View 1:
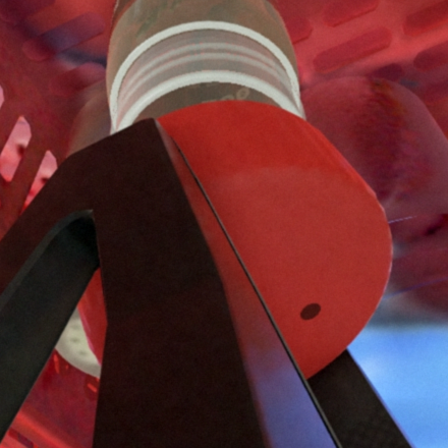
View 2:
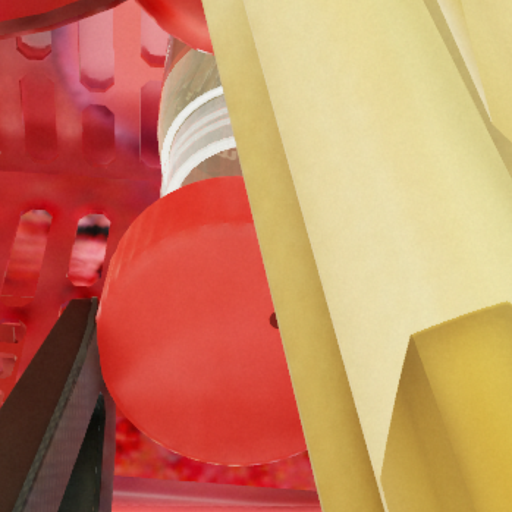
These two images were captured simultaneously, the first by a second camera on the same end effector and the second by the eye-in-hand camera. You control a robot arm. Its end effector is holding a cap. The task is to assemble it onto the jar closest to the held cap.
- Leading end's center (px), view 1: (212, 234)
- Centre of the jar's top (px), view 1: (211, 158)
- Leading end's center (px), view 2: (238, 299)
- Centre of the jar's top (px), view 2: (259, 217)
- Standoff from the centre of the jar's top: 21.7 mm
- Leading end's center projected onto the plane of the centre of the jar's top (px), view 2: (240, 215)
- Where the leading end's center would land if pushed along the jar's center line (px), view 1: (203, 144)

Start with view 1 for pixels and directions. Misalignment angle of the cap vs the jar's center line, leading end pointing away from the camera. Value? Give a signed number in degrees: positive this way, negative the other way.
7

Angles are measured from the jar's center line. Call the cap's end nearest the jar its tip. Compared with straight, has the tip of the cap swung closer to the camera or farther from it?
farther

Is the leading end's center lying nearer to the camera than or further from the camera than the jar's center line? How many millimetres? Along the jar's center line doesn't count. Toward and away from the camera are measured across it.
3.3 mm nearer

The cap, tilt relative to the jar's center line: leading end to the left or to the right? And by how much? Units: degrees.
14° left

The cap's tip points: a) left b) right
a

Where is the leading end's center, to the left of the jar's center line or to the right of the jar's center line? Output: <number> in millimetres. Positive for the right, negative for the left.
-1.1

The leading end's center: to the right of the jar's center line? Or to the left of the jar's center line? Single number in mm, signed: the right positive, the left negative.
-1.1

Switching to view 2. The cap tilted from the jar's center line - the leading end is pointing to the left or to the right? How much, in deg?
1° right

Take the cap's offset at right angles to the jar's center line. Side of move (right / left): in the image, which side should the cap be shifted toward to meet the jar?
Right

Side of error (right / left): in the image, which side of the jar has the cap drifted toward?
Left
